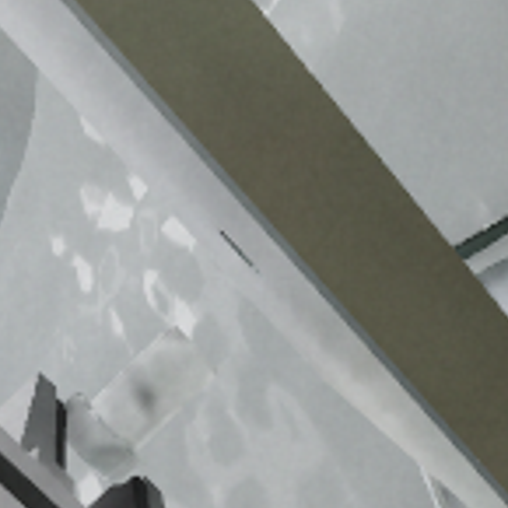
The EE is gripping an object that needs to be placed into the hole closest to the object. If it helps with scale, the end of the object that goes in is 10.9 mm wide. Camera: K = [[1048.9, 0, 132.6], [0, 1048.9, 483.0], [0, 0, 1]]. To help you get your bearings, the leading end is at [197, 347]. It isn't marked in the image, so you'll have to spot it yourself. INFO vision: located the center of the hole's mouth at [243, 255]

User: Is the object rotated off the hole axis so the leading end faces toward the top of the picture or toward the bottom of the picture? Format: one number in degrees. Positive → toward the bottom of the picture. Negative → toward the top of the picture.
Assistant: 0
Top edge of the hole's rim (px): [218, 228]
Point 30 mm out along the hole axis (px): [105, 388]
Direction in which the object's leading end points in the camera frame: [0.72, -0.68, -0.12]
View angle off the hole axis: 86°
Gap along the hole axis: 1.50 cm
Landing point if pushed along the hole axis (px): [266, 281]
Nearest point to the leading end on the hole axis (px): [173, 323]
